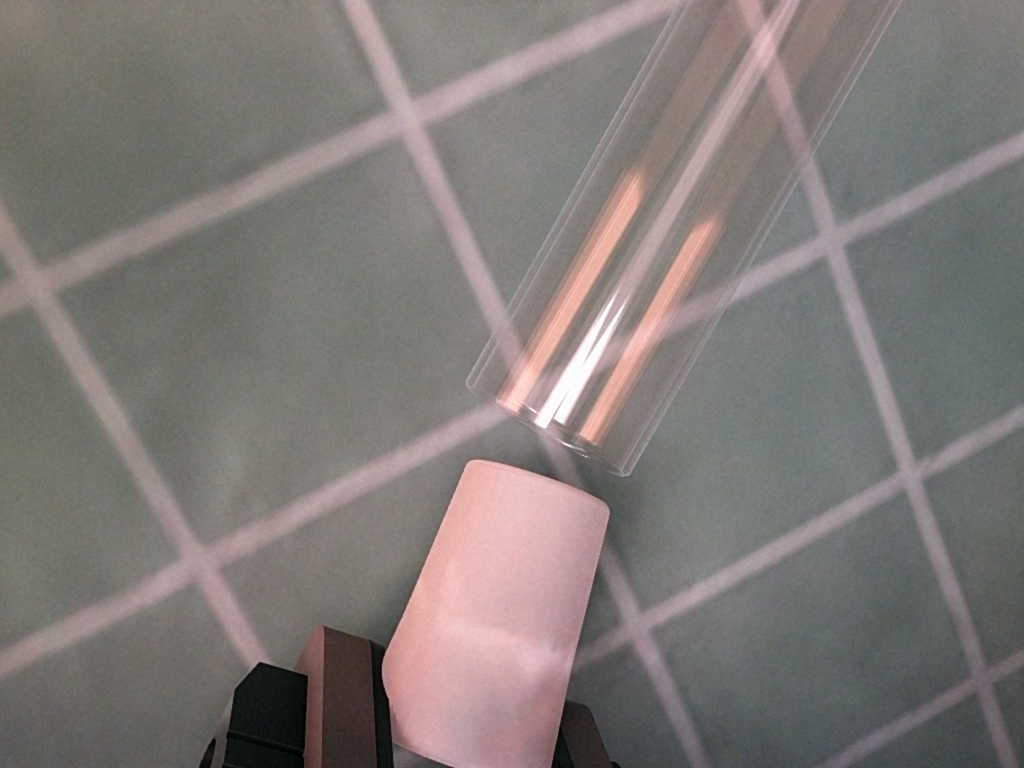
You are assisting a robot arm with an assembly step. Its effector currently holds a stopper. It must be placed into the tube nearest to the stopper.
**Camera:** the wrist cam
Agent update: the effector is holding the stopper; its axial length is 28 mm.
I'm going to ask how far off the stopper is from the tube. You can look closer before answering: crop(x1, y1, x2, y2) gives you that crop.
crop(170, 178, 760, 768)
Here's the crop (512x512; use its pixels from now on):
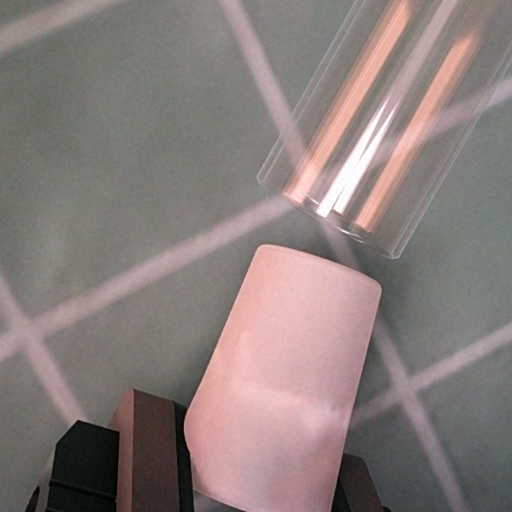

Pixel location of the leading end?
(320, 264)

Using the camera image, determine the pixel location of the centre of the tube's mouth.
(326, 218)

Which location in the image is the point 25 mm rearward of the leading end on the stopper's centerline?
(253, 469)

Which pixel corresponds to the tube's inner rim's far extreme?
(329, 213)

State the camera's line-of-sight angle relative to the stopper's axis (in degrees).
84 deg

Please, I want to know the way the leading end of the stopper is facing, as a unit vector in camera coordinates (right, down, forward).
[0.32, -0.93, 0.20]

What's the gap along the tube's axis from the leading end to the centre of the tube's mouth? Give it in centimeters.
0.52 cm

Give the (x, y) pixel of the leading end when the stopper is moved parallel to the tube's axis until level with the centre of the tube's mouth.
(342, 227)

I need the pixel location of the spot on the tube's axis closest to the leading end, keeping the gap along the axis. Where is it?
(305, 255)

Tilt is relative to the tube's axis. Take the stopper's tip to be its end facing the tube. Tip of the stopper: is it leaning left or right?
Left.

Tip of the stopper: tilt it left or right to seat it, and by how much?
Right by 11°

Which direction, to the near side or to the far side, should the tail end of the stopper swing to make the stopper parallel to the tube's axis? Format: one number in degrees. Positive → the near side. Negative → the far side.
-14

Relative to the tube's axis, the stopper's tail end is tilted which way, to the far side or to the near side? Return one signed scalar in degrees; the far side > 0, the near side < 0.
-14

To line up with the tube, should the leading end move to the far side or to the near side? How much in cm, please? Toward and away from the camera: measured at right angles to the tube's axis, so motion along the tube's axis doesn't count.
far side, 0.02 cm
